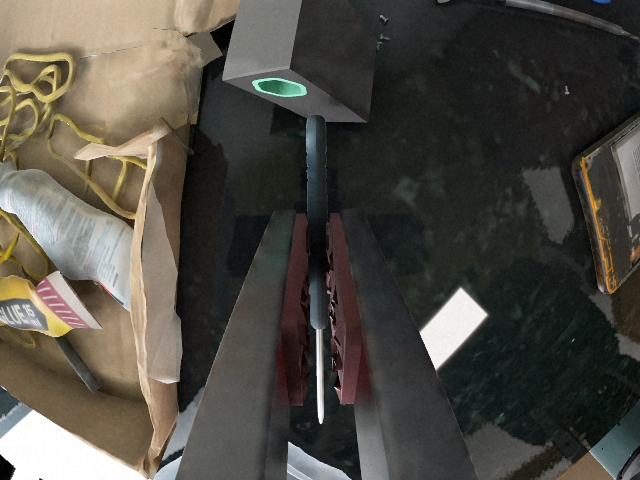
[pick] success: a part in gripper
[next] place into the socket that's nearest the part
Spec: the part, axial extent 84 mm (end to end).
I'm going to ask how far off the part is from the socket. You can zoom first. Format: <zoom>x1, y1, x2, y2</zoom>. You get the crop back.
<zoom>190, 30, 430, 270</zoom>
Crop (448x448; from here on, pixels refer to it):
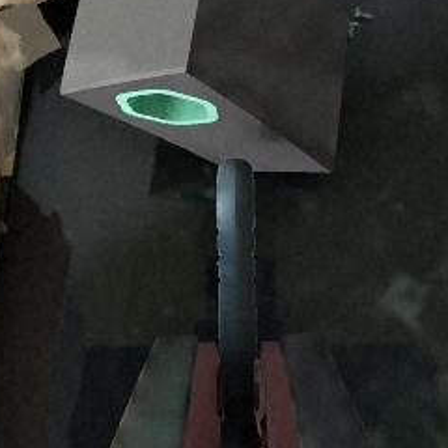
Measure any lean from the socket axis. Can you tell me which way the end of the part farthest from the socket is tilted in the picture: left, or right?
Right
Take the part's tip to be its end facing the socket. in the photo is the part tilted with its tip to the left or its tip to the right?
left
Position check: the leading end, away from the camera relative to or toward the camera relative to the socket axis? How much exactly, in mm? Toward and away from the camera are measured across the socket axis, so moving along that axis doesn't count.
away, 3 mm
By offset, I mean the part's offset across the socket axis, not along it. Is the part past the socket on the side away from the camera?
Yes
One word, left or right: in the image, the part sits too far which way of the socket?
right
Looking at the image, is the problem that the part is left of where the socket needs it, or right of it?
It's right of it.
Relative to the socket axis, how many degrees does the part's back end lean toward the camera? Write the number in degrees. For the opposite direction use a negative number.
2.6
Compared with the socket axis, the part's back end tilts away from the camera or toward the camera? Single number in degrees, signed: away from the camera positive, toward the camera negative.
-2.6
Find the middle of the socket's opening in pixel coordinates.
(167, 108)
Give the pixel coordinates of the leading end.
(235, 161)
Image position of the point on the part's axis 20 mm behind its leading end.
(237, 315)
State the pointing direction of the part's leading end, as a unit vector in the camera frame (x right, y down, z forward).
[-0.01, -0.99, -0.12]
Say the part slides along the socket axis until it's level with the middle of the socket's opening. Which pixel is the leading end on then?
(240, 123)
